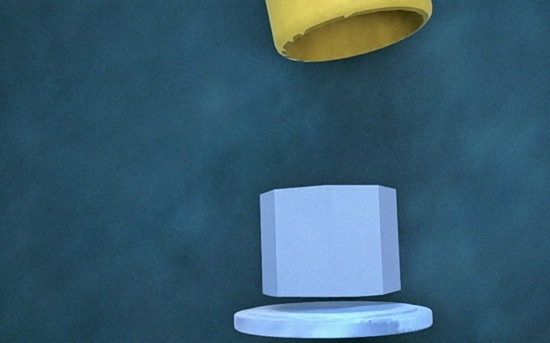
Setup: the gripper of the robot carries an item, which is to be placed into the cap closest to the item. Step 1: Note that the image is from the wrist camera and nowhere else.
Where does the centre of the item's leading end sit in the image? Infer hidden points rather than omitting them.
(327, 191)
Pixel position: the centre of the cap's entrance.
(354, 37)
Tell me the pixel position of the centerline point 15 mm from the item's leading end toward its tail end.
(330, 276)
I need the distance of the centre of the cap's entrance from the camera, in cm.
12.1 cm
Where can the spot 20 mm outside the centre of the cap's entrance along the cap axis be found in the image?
(377, 143)
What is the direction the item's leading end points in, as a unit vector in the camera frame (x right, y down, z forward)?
[-0.03, -1.00, 0.09]
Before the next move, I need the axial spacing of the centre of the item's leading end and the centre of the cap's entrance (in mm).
27
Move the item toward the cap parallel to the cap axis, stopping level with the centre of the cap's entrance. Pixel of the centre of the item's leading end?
(296, 46)
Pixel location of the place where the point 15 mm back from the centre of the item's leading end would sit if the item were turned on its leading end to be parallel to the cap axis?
(344, 275)
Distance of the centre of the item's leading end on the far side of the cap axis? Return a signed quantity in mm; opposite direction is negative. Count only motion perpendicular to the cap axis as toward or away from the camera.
-3
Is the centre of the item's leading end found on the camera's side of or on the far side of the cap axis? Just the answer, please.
Camera's side
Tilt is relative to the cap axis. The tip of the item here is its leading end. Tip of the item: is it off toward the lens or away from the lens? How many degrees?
Away from the lens, 3°
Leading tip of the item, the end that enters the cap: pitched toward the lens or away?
Away
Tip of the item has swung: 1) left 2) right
2
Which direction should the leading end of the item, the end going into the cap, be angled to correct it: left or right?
left
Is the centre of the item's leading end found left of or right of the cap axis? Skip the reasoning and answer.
Left
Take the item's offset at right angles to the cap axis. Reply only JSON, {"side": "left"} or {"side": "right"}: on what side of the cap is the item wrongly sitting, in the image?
{"side": "left"}
